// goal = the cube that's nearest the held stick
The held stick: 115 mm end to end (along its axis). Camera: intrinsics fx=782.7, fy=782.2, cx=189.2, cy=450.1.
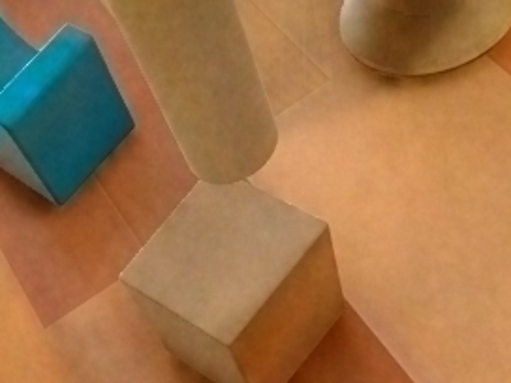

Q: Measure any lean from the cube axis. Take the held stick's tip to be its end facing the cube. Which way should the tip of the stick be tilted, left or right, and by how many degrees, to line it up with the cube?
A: Left, 4 degrees
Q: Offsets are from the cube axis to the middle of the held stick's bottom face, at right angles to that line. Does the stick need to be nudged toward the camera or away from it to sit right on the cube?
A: Toward it
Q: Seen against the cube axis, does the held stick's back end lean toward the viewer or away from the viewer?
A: Away
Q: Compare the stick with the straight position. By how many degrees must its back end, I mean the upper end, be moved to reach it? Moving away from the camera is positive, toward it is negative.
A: -2°
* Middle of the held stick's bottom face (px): (233, 147)
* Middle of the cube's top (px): (219, 250)
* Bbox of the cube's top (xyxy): [115, 163, 330, 347]
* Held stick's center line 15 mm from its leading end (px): (201, 75)
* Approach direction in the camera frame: [0.29, 0.35, 0.89]
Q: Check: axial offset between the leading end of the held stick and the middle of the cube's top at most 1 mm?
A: No
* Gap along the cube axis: 18.2 mm
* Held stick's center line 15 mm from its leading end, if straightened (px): (209, 75)
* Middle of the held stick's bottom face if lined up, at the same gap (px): (191, 185)
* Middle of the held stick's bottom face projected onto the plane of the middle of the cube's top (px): (256, 216)
